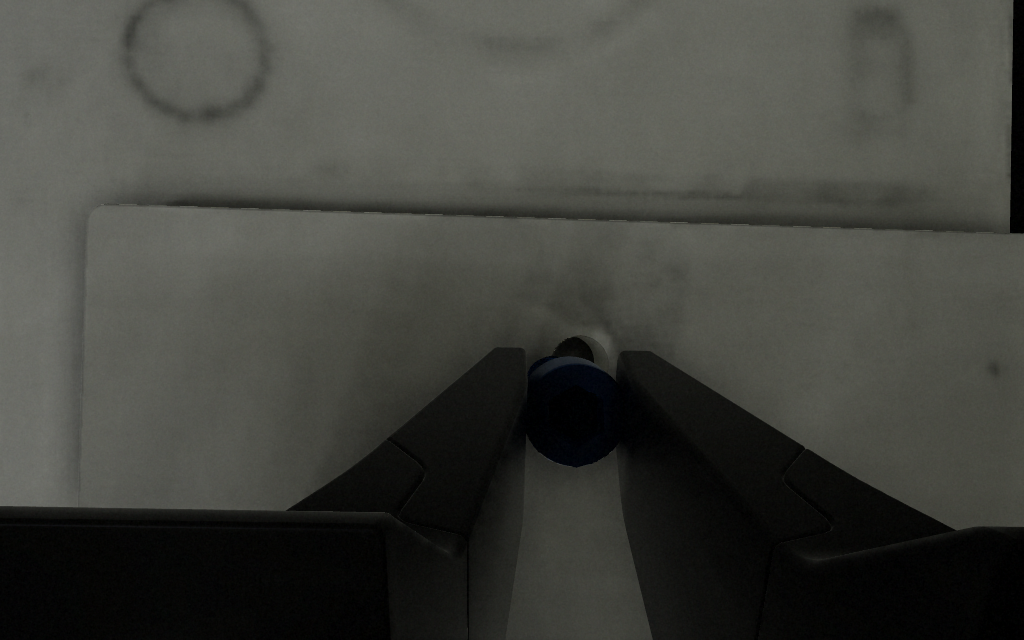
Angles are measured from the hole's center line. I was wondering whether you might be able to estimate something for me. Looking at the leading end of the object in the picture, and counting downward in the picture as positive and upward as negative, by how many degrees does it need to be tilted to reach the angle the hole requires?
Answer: +5°
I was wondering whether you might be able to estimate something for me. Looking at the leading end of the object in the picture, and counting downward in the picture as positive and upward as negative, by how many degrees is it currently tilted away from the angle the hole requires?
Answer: -5°
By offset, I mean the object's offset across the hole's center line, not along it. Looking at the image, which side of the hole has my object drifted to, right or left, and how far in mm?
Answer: Left, 4.6 mm
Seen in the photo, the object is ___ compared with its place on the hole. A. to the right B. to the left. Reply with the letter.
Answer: B
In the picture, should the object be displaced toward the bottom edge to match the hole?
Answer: No
